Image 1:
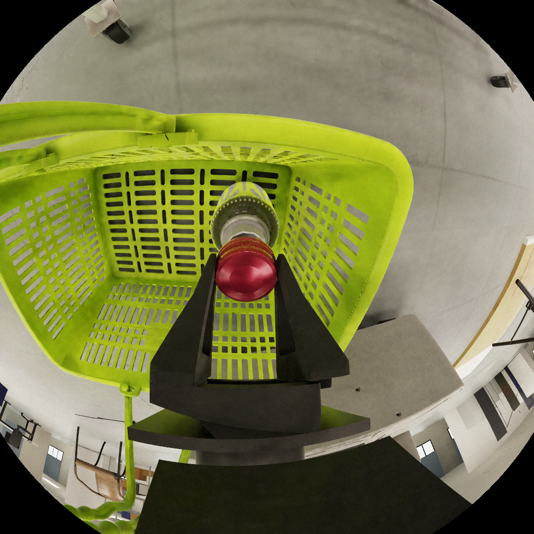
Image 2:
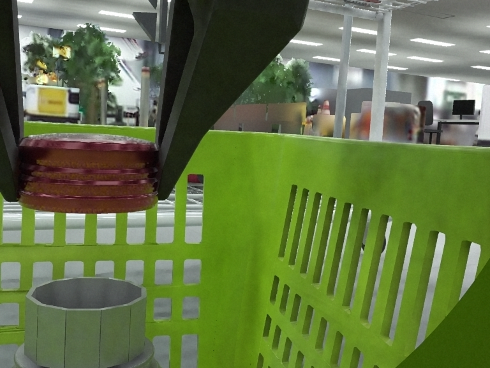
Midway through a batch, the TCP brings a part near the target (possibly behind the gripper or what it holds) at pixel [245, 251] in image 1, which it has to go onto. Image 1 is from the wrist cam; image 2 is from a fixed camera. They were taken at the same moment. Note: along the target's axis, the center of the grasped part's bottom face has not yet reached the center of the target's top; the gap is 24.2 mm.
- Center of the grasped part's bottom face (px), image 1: [245, 262]
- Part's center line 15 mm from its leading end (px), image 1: [246, 275]
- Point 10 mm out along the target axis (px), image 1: [245, 257]
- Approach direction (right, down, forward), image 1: [-0.11, -0.53, 0.84]
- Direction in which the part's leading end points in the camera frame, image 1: [-0.11, -0.54, 0.84]
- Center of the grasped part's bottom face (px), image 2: [88, 205]
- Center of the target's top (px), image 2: [88, 291]
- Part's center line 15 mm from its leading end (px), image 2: [90, 152]
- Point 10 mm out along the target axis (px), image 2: [89, 257]
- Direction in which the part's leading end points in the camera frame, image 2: [-0.06, 0.99, 0.10]
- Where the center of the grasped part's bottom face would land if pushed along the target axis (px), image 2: [86, 287]
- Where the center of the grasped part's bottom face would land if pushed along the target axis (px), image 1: [245, 245]
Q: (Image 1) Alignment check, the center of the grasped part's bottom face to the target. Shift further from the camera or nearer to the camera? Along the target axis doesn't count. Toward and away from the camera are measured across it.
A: Further
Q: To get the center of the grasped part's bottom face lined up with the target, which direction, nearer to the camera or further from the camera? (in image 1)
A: Further
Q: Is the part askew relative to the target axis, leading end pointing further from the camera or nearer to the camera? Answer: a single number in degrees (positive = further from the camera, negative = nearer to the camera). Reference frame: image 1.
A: -0.3
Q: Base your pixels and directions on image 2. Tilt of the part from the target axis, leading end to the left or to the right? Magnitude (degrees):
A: 0.0°
